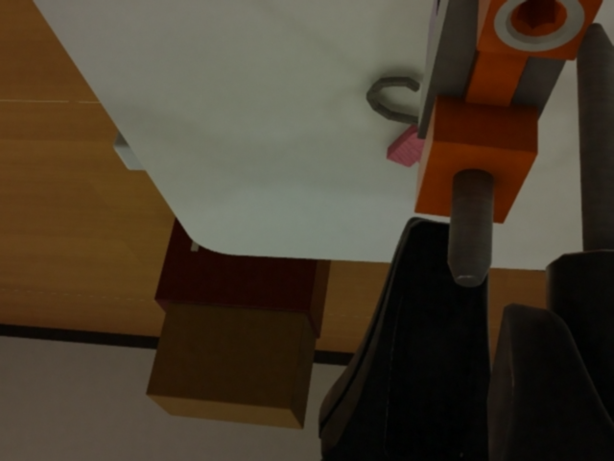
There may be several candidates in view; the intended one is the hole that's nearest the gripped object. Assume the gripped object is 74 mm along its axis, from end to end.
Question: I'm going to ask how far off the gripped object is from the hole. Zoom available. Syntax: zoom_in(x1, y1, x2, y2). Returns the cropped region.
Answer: zoom_in(334, 0, 614, 280)
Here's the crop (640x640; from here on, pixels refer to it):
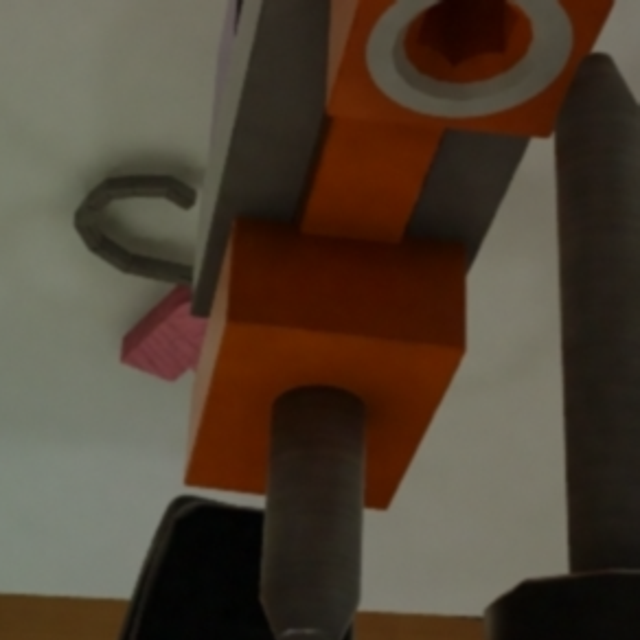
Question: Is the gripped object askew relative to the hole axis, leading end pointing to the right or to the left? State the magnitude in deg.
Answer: 0 deg
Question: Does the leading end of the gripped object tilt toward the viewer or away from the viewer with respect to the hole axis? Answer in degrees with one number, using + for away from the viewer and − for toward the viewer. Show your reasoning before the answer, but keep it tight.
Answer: Leading end at [595, 56]
30 mm back along its center line: [611, 450]
If it were straight, that would be at [612, 402]
The difference has a component of 61.3 px away from the viewer
At about 7.92 px/mm, that's 61.3 / 7.92 = 7.7 mm
Its rear end leans asin(7.7 / 30) = 15° that way, so its leading end points toward the viewer
So: -15
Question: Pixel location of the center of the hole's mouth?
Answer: [467, 49]
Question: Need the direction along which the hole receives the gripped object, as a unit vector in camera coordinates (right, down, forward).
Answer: [0.14, -0.88, 0.46]
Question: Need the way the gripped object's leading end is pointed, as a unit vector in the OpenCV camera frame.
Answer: [0.05, -0.97, 0.23]
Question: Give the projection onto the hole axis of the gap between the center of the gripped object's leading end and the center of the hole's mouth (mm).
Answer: 2.9
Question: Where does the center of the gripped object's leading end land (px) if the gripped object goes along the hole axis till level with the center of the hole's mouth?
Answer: [593, 27]
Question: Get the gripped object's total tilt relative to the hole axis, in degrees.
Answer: 15
